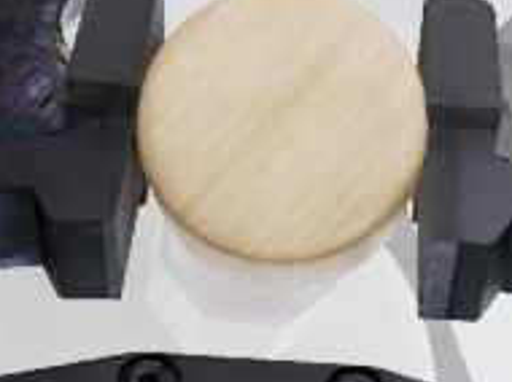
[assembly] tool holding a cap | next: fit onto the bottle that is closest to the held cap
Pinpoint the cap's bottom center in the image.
[284, 157]
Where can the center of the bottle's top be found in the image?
[252, 237]
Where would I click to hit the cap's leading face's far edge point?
[324, 40]
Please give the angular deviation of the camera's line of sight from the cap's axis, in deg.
15°
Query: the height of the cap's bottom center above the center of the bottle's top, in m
0.0212 m
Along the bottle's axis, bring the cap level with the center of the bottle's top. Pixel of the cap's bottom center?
[253, 239]
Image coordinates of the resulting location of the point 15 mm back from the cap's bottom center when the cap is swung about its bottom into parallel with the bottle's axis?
[310, 88]
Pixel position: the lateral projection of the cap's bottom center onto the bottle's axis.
[283, 155]
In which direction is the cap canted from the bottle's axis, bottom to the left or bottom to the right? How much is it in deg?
right, 6°
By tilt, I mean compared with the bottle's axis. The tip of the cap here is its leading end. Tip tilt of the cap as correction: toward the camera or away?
As correction, the tip should be tilted 17° toward the camera.
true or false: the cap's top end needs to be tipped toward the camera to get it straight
false
